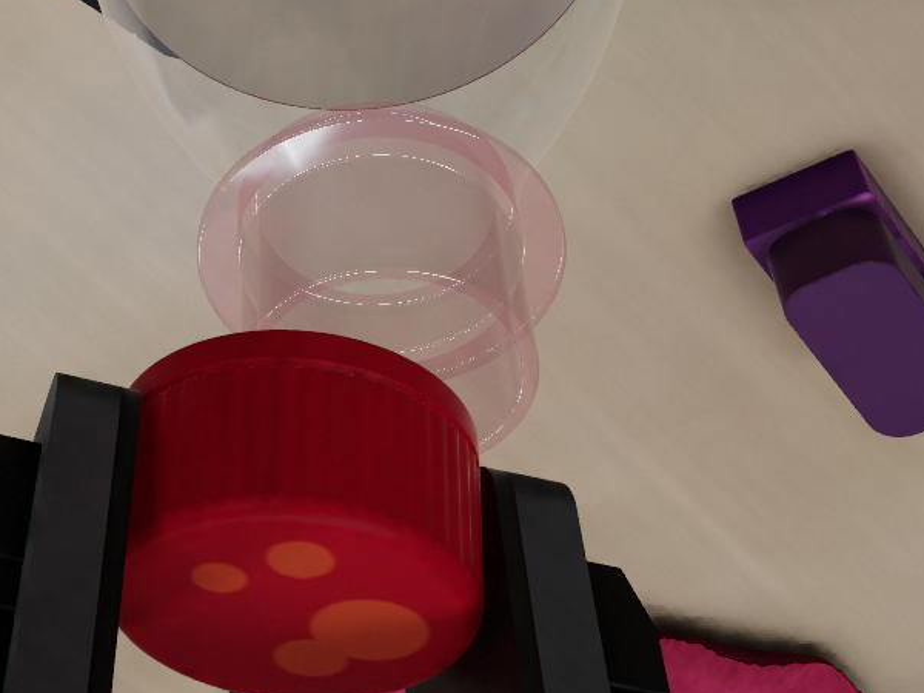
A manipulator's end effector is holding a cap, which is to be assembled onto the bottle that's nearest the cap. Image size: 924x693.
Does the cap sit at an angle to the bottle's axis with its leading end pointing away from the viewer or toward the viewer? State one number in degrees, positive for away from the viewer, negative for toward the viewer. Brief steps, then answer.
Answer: Leading end at (294, 440)
10 mm back along its center line: (290, 549)
If it were straight, that would be at (293, 540)
The difference has a component of 9.9 px away from the viewer
At about 8.34 px/mm, that's 9.9 / 8.34 = 1.2 mm
Its rear end leans asin(1.2 / 10) = 7° that way, so its leading end points toward the viewer
So: -7

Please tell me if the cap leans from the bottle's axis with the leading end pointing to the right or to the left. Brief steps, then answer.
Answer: Leading end at (294, 440)
10 mm back along its center line: (290, 549)
If it were straight, that would be at (293, 540)
The difference has a component of 4.2 px to the left
At about 13.0 px/mm, that's 4.2 / 13.0 = 0.3 mm
Its rear end leans asin(0.3 / 10) = 2° that way, so its leading end points to the right
So: right

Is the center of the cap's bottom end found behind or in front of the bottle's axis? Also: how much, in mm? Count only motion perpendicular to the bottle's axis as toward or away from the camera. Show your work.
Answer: Leading end at (294, 440), bottle at (388, 379)
Gap along the axis ≈ 5.3 mm
Pushed straight on, it lands at (295, 391)
Its miss has a component of 12.6 px away from the viewer
Scale that way ≈ 8.32 px/mm
Offset = 12.6 / 8.32 = 1.5 mm
So: 1.5 mm behind
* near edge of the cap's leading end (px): (288, 327)
